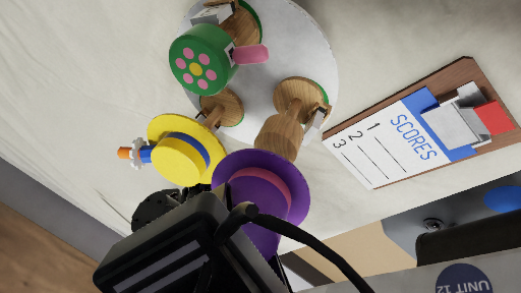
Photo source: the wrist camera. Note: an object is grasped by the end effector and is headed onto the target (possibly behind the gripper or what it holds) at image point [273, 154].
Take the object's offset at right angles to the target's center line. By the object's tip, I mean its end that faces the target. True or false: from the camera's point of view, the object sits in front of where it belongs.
False
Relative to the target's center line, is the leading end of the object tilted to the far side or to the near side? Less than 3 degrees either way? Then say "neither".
far side
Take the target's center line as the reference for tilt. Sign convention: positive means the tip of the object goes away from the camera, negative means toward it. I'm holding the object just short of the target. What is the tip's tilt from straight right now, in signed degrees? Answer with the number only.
14.5
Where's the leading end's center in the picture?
(259, 193)
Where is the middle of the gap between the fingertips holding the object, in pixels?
(245, 218)
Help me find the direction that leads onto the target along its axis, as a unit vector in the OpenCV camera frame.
[0.34, -0.64, 0.69]
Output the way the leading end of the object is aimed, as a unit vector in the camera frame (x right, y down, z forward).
[0.27, -0.46, 0.85]
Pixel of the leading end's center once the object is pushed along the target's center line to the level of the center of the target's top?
(275, 158)
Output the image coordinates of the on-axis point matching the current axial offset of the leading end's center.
(256, 188)
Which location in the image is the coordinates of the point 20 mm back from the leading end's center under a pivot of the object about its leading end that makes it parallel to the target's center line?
(249, 214)
